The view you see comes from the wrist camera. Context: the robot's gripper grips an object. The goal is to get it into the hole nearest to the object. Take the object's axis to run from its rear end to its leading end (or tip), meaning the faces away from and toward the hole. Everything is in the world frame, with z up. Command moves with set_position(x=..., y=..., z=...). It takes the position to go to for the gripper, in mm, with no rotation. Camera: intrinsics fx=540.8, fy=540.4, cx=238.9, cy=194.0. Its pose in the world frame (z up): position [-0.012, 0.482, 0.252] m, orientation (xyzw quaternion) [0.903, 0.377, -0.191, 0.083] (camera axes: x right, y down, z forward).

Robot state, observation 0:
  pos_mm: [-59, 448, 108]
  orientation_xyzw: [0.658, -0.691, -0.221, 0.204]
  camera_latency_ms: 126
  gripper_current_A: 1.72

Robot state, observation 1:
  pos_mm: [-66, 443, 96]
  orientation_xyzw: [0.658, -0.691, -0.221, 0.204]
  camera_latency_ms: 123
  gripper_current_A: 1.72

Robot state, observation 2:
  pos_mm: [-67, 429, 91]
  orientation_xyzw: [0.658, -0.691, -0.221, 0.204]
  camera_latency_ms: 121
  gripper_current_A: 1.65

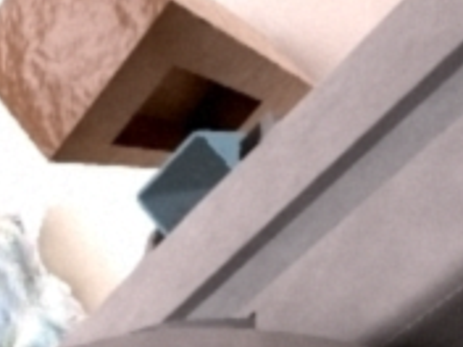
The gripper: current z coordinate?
91 mm
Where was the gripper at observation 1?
[-66, 443, 96]
